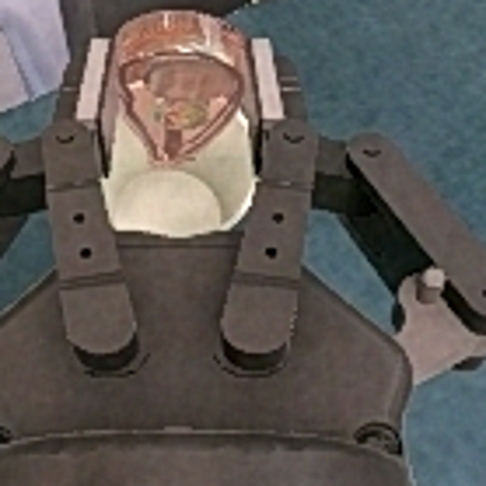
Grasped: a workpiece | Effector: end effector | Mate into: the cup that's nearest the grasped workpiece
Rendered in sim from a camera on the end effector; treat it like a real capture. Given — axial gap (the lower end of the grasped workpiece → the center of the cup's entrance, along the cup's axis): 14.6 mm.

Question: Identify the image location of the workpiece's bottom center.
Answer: [163, 156]

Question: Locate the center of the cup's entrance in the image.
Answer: [166, 159]

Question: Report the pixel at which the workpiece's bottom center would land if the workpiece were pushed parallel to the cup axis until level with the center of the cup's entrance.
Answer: [163, 170]

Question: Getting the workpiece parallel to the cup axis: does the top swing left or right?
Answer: Left

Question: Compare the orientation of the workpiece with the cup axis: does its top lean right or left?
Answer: Right

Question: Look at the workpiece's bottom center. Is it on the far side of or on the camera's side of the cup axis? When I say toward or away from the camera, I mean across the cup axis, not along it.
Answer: Camera's side

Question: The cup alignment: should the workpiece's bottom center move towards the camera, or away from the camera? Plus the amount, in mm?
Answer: Away, 5.3 mm
